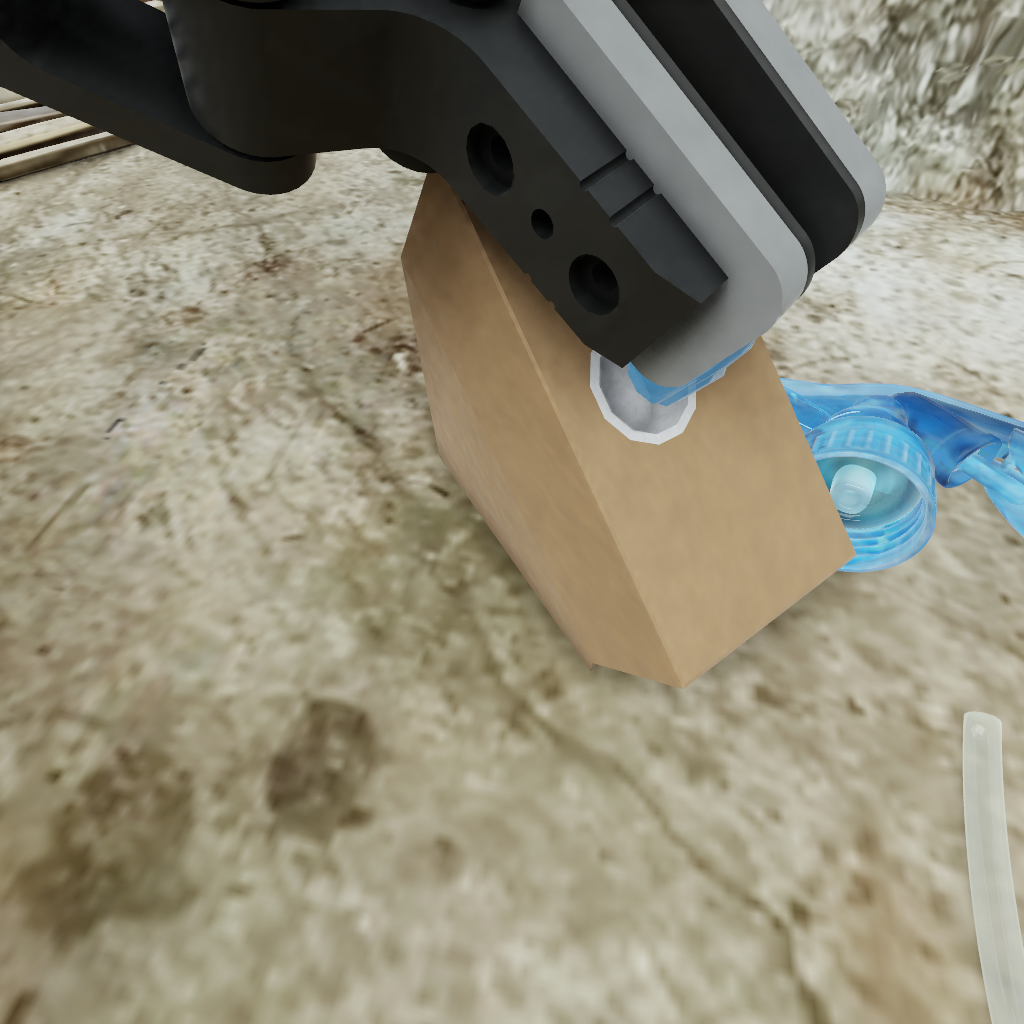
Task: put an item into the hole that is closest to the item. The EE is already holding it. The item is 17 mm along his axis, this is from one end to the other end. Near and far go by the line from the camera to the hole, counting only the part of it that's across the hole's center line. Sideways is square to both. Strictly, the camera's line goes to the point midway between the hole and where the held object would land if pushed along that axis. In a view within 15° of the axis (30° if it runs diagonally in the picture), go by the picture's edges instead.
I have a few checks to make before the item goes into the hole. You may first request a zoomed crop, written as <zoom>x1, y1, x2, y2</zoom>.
<zoom>560, 250, 760, 450</zoom>
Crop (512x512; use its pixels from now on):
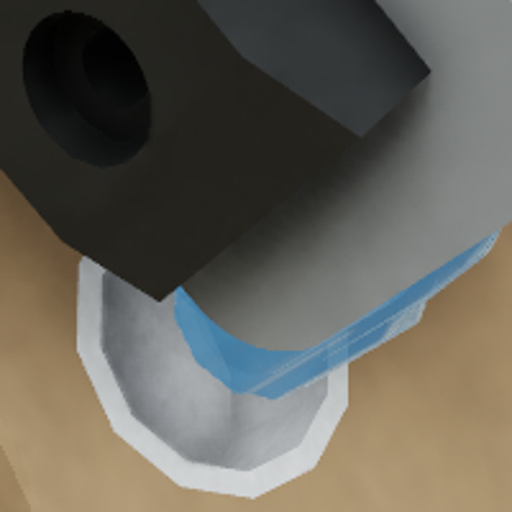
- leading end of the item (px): (249, 313)
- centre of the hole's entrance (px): (218, 336)
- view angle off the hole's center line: 41°
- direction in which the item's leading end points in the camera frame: [-0.34, 0.17, 0.93]
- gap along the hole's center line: 3 mm
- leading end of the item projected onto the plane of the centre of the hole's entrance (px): (216, 332)
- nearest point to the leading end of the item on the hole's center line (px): (251, 317)
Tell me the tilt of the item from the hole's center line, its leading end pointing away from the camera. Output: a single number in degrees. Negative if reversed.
0
